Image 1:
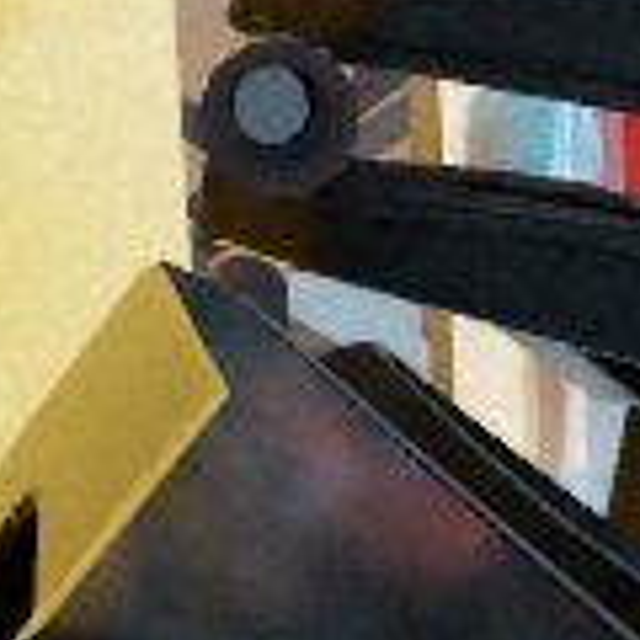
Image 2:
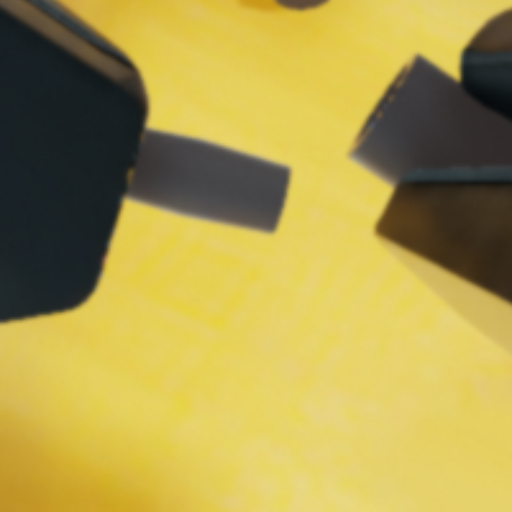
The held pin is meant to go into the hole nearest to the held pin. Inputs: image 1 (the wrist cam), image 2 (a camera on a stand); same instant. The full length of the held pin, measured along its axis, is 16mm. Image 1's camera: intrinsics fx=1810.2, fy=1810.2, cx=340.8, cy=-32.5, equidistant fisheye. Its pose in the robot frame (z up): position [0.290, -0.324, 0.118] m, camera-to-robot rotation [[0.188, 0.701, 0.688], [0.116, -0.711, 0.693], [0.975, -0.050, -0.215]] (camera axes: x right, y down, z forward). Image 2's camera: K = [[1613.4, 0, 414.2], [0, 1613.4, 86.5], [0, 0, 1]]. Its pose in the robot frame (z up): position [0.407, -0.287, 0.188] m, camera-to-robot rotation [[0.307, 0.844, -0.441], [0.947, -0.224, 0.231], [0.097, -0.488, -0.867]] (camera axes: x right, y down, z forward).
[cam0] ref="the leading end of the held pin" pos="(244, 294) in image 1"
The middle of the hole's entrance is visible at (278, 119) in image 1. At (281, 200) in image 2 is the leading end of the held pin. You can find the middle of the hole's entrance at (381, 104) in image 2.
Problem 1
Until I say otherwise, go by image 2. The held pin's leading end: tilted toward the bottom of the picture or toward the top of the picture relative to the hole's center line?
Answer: Up

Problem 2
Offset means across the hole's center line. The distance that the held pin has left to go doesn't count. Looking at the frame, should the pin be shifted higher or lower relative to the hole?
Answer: Higher

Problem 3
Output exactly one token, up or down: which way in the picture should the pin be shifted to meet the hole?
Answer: up

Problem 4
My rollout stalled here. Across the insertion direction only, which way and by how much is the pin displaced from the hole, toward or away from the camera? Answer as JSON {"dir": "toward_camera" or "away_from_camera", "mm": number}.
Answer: {"dir": "toward_camera", "mm": 1.7}

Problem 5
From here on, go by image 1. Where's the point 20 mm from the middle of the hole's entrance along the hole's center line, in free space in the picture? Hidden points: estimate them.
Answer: (285, 152)

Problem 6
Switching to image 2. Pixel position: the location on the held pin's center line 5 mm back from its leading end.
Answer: (207, 181)

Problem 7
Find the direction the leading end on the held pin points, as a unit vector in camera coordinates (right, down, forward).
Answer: [0.95, 0.26, 0.17]

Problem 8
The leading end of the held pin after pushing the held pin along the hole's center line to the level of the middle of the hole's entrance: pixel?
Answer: (307, 217)

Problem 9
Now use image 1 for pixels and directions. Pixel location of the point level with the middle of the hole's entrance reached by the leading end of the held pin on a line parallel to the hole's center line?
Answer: (244, 287)
